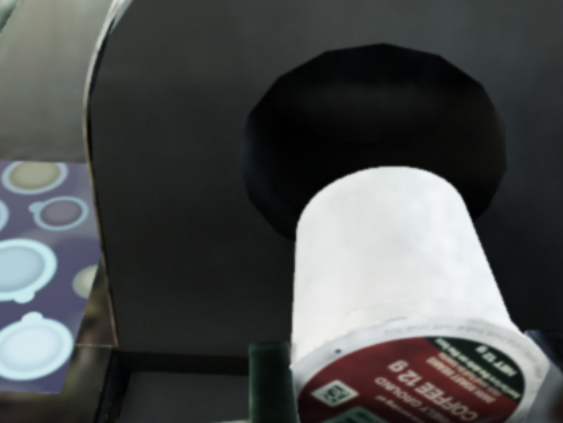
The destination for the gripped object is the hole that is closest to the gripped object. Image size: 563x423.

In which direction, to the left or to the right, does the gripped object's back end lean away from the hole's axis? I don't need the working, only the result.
right

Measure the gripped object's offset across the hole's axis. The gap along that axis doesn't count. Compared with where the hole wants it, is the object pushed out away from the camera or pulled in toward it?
Pushed out

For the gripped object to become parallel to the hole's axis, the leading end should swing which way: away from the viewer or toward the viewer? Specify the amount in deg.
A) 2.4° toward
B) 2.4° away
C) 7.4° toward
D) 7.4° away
D

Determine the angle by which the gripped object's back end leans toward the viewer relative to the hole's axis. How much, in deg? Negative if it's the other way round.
-7.4
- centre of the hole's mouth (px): [371, 162]
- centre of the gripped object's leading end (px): [379, 221]
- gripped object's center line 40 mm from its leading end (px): [405, 379]
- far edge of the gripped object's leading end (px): [382, 274]
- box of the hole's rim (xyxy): [240, 44, 506, 261]
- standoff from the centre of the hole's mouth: 4.3 mm
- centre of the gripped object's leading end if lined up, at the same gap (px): [372, 174]
